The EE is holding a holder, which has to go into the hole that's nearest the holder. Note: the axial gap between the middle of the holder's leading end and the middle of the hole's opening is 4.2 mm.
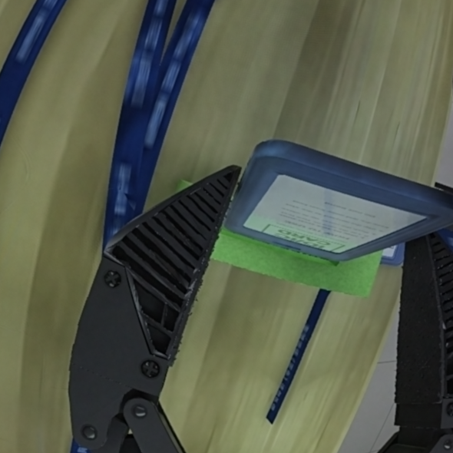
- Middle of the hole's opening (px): (278, 241)
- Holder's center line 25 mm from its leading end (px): (296, 235)
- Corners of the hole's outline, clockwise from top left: (215, 211), (343, 249), (337, 266), (209, 229)
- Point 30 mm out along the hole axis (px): (287, 252)
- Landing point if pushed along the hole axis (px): (282, 242)
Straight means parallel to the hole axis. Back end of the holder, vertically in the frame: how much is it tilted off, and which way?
18.8°, up
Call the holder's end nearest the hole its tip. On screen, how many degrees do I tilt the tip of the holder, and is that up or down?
18.8°, up
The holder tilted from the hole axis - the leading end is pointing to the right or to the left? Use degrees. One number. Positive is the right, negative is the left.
-5.2
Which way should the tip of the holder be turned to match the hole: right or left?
Right
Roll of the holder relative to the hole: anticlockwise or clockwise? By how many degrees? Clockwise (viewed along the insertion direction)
0.0°
